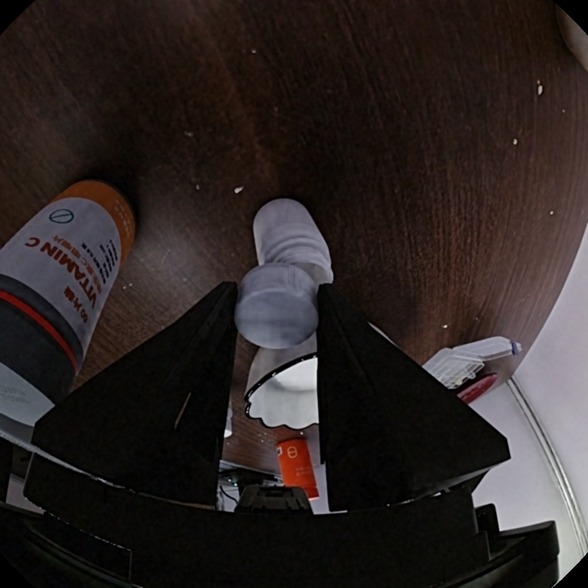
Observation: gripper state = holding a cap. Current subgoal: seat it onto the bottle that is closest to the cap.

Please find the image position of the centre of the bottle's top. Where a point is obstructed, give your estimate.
(303, 285)
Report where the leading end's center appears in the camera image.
(277, 294)
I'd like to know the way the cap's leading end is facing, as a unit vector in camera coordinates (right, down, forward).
[-0.01, -0.62, 0.78]
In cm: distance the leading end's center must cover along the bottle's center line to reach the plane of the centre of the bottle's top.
0.50 cm
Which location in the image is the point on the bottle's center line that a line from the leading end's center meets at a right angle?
(306, 293)
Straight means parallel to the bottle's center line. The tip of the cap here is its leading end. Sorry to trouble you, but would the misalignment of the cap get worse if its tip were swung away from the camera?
Yes
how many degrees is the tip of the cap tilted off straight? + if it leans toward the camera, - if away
-6°
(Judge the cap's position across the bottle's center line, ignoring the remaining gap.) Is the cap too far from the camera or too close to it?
Too close to the camera, by 3.4 mm.
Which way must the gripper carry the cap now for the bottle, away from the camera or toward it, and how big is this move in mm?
Away from the camera, 3.4 mm.
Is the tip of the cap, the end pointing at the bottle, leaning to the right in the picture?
Yes
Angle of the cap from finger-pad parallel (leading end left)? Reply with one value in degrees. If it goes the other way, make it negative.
0
